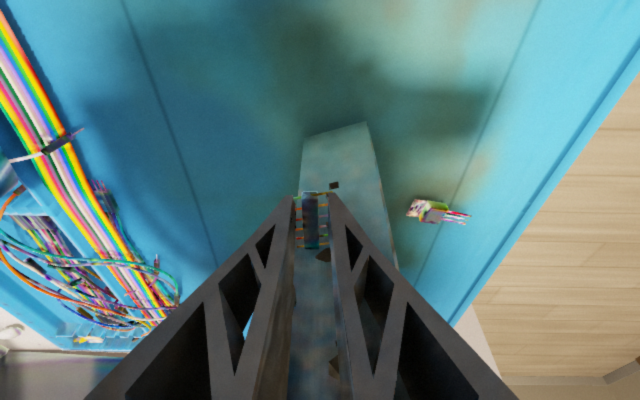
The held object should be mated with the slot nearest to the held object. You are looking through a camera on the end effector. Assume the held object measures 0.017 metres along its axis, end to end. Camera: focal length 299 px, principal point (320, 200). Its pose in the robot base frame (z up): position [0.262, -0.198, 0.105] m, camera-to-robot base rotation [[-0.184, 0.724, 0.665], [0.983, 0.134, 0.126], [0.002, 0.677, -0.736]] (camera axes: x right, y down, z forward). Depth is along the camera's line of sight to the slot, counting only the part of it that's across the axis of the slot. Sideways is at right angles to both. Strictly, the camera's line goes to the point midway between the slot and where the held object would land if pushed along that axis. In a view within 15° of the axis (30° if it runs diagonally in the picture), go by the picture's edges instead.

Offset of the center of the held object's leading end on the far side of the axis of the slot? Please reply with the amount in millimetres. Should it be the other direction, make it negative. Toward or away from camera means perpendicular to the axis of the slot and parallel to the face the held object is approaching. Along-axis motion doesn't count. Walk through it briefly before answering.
Leading end at (314, 247), slot at (335, 253)
Gap along the axis ≈ 3.0 mm
Pushed straight in, it lands at (318, 254)
Its miss has a component of 6.3 px further from the camera
Scale that way ≈ 3.25 px/mm
Offset = 6.3 / 3.25 = 1.9 mm
Answer: 1.9
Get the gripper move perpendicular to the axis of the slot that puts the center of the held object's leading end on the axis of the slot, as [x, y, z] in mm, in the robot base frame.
[-2.0, 3.7, 0.5]
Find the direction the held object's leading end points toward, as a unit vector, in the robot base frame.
[0.98, 0.19, 0.00]
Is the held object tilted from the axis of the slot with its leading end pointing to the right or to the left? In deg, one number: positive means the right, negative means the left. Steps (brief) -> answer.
Leading end at (314, 247)
10 mm back along its center line: (313, 217)
If it were straight, that would be at (299, 219)
The difference has a component of 13.6 px to the right
At about 4.72 px/mm, that's 13.6 / 4.72 = 2.9 mm
Its back end leans asin(2.9 / 10) = 17° that way, so its leading end points to the left
Answer: -17
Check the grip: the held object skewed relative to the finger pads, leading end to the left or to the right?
left
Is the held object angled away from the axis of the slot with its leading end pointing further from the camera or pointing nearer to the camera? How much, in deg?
7° further
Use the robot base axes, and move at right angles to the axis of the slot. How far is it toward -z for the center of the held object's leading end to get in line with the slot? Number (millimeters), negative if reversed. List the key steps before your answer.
Move to the right ≈ 3.8 mm, along [-0.45, 0.82, -0.35]
Move further from the camera ≈ -1.9 mm, along [0.17, -0.31, -0.94]
z: 3.8 × -0.35 + -1.9 × -0.94 = 0.5 mm
Answer: -0.5
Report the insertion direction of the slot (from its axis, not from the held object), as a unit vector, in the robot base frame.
[0.88, 0.48, 0.00]
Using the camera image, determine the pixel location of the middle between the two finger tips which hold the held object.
(313, 219)
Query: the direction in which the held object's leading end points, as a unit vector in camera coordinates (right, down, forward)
[0.00, 0.73, 0.68]
